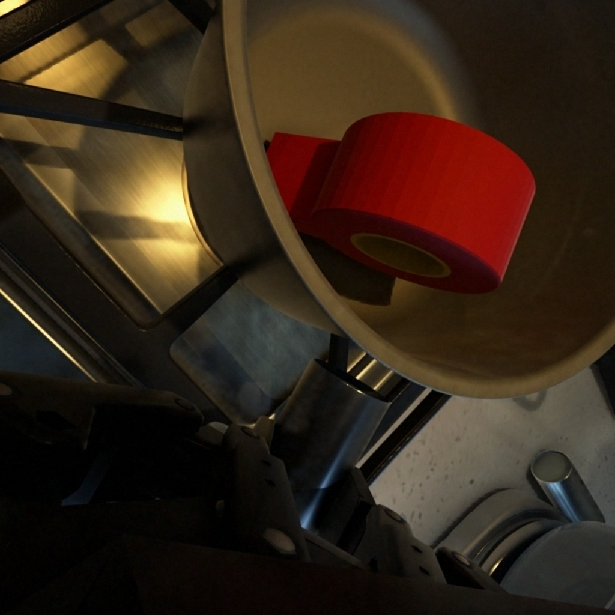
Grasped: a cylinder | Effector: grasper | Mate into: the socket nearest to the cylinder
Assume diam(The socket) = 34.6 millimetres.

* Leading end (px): (350, 379)
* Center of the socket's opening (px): (399, 256)
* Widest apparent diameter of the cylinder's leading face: 91 px
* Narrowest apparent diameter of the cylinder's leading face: 9 px
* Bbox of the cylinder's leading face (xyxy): [312, 357, 390, 403]
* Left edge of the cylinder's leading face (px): (312, 357)
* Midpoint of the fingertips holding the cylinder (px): (297, 466)
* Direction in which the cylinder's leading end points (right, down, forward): [0.49, -0.87, -0.01]
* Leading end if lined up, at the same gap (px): (350, 378)
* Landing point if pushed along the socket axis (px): (401, 251)
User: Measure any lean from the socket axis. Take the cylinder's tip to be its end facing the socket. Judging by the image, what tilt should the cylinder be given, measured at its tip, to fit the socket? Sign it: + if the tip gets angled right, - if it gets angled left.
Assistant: -8°
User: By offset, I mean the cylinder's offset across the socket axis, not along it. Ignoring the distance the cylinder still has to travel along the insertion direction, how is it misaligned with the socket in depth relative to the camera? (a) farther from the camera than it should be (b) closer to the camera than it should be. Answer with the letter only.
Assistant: b
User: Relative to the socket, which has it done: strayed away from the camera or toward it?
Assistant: toward
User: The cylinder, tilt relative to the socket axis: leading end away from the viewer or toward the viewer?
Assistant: Toward
